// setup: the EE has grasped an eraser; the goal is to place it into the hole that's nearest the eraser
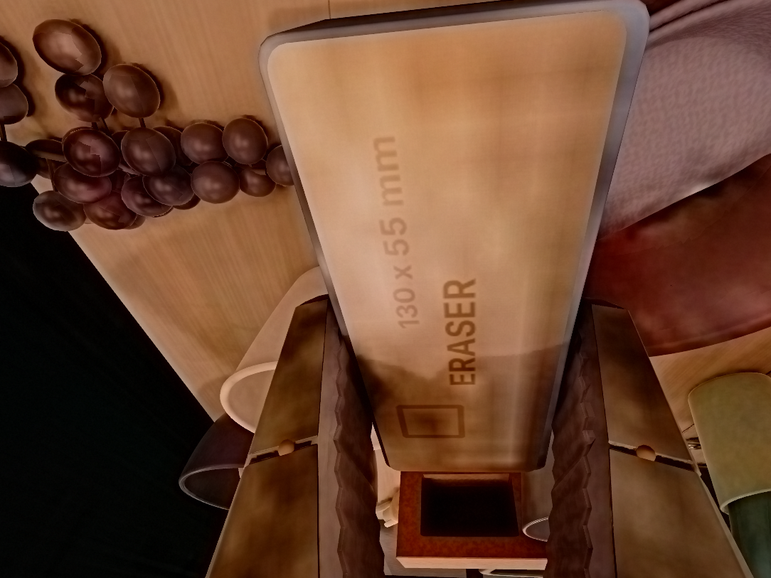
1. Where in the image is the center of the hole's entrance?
(467, 503)
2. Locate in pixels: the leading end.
(462, 431)
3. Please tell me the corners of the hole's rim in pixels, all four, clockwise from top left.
(421, 474), (510, 473), (519, 536), (420, 536)
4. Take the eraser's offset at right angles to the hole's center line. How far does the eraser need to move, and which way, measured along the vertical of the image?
5.9 mm toward the top
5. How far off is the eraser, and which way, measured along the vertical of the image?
5.9 mm toward the bottom
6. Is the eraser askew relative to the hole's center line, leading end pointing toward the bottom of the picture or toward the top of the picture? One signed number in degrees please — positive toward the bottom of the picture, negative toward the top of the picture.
8
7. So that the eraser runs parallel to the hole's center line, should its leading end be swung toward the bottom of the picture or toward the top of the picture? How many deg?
8° up
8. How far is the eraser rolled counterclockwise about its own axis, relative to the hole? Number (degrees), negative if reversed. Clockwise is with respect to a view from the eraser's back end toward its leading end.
-1
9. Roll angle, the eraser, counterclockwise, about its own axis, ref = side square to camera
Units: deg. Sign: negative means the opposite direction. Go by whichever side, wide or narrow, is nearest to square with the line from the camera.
0
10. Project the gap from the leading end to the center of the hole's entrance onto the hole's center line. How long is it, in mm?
Can't tell exactly from nearly end-on: probably 112 to 140 mm. A side view would settle it.
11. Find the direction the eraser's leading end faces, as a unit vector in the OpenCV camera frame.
[0.09, 0.79, 0.61]
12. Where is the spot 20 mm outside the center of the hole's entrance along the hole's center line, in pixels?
(466, 494)
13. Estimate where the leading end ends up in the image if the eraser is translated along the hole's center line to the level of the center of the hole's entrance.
(467, 514)
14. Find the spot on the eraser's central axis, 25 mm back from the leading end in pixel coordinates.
(461, 392)
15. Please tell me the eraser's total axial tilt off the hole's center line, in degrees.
8
